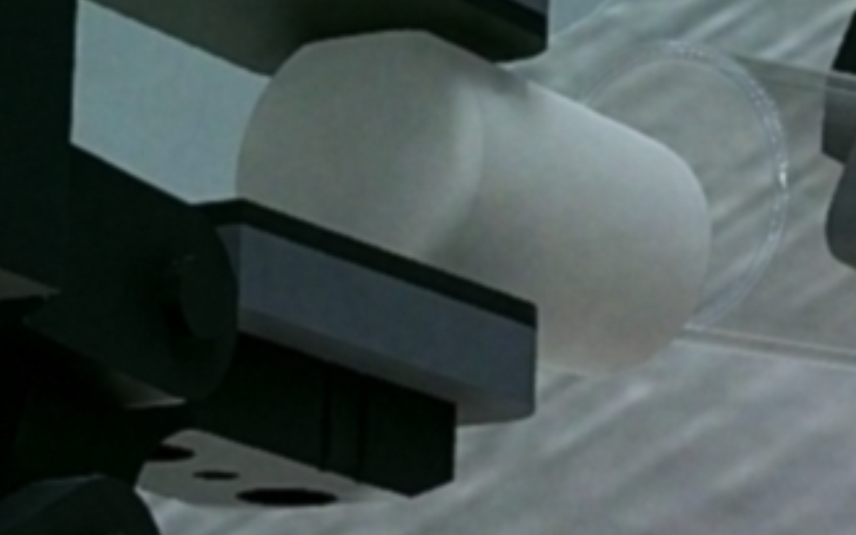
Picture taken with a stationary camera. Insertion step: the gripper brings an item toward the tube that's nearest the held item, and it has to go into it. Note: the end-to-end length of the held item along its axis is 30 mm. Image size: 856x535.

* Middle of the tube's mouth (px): (659, 189)
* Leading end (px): (618, 258)
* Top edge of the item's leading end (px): (647, 138)
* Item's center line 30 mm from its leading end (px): (347, 163)
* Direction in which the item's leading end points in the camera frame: [0.58, 0.18, 0.79]
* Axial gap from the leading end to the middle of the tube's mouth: 6.2 mm
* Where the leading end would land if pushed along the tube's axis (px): (671, 267)
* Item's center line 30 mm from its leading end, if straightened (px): (347, 213)

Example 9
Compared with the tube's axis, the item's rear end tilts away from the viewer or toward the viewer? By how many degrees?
Away, 2°

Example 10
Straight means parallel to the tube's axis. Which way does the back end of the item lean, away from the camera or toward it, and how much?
Away from the camera, 2 degrees.

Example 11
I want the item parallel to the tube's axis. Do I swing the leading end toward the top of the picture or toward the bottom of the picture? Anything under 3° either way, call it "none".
Up

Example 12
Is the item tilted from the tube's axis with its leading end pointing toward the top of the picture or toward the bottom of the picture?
Down

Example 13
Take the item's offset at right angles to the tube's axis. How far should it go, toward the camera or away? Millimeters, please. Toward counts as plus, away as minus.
-2.1 mm

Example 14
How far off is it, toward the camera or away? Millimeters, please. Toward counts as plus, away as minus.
+2.1 mm
